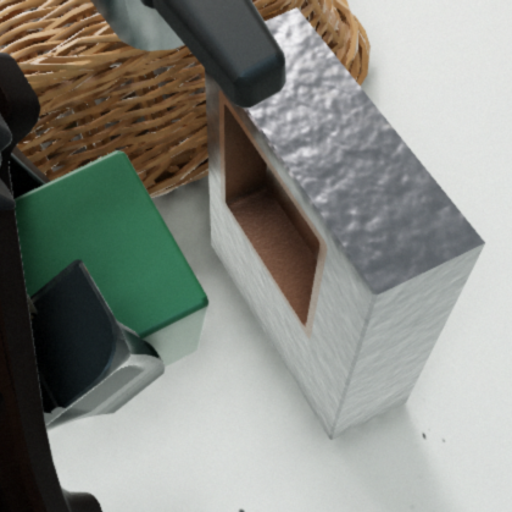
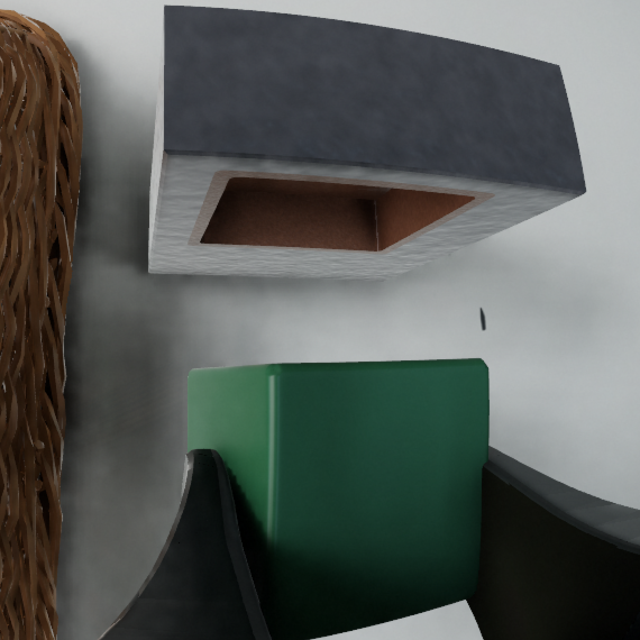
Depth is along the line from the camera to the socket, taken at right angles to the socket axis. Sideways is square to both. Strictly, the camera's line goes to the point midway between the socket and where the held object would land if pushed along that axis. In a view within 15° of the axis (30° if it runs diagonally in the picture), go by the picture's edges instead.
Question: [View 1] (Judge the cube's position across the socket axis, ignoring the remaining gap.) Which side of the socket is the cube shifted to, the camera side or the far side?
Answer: The camera side, 3.9 mm.

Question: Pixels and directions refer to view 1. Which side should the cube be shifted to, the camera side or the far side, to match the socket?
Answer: The far side, 3.9 mm.

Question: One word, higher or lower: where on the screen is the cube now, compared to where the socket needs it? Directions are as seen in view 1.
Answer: higher
